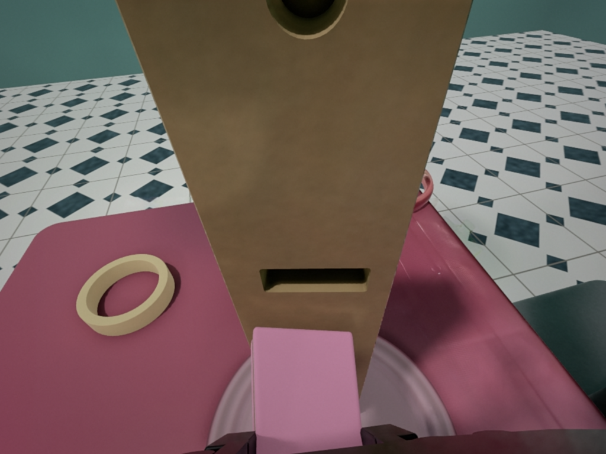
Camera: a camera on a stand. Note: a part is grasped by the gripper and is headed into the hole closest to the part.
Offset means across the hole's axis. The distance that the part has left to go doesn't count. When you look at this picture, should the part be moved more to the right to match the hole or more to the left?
right
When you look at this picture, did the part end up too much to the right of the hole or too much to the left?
left
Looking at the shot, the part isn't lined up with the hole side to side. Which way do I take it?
Right
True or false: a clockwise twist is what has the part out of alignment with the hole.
True
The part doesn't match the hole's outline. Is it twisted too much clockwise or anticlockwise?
clockwise
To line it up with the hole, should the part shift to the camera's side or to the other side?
the camera's side
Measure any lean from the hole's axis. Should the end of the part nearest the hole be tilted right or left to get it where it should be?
right
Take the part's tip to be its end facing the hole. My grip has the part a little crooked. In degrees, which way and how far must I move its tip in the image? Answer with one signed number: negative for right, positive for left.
-4°
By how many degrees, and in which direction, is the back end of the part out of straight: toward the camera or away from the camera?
2°, toward the camera
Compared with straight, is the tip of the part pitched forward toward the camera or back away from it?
The tip is pitched back away from the camera.
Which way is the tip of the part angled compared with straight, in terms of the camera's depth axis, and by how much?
Away from the camera, 2°
